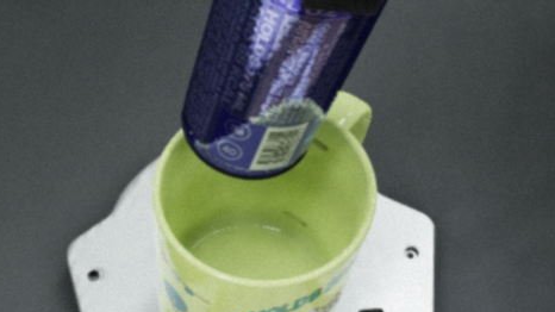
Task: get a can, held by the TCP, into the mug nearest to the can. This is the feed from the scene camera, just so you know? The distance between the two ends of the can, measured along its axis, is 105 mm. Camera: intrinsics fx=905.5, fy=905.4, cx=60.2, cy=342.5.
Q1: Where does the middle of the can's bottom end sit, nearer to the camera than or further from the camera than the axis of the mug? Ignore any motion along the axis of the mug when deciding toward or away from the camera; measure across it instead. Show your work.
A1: Leading end at (246, 124), mug at (263, 187)
Gap along the axis ≈ 6.2 mm
Pushed straight in, it lands at (245, 133)
Its miss has a component of 51.6 px further from the camera
Scale that way ≈ 2.15 px/mm
Offset = 51.6 / 2.15 = 24.0 mm
=> Further
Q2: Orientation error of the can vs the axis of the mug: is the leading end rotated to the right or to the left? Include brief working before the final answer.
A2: Leading end at (246, 124)
50 mm back along its center line: (281, 36)
If it were straight, that would be at (256, 36)
The difference has a component of 24.9 px to the right
At about 2.97 px/mm, that's 24.9 / 2.97 = 8.4 mm
Its rear end leans asin(8.4 / 50) = 10° that way, so its leading end points to the left
=> Left
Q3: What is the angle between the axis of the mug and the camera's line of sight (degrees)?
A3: 33°
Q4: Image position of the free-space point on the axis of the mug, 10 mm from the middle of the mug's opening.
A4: (265, 173)
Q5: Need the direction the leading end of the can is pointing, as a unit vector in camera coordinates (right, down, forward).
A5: [-0.05, 0.38, 0.92]
